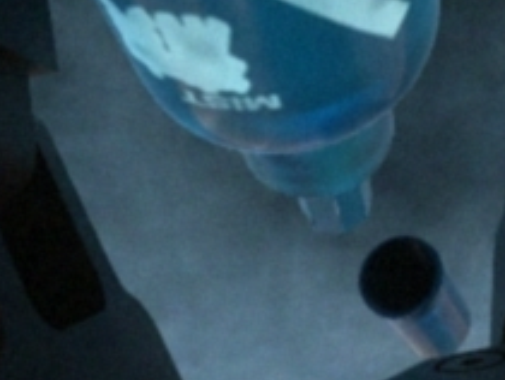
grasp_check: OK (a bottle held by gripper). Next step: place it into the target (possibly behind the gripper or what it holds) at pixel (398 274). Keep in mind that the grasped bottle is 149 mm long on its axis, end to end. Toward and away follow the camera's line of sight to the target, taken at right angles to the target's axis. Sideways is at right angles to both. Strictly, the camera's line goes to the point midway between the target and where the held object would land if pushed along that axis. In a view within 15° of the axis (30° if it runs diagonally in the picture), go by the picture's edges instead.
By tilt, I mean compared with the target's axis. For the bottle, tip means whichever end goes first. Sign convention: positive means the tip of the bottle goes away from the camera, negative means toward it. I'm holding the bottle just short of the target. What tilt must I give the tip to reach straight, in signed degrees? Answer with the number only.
-10

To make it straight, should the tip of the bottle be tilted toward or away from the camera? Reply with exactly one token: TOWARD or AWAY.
TOWARD

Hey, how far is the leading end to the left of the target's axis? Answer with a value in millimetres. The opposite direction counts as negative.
1

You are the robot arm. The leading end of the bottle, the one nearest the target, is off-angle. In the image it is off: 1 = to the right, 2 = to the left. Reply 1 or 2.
2

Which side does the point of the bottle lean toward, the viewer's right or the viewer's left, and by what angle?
The viewer's left, 11°

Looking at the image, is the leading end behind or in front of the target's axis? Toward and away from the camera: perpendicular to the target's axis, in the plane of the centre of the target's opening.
Behind

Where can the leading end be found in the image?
[337, 201]

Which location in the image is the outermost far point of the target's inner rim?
[379, 248]

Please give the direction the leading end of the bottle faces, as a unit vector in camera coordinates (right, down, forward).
[0.17, 0.60, 0.78]

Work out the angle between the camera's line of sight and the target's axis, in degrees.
31

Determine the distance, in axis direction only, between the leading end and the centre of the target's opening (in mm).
20

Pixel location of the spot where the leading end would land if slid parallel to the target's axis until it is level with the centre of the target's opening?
[373, 250]
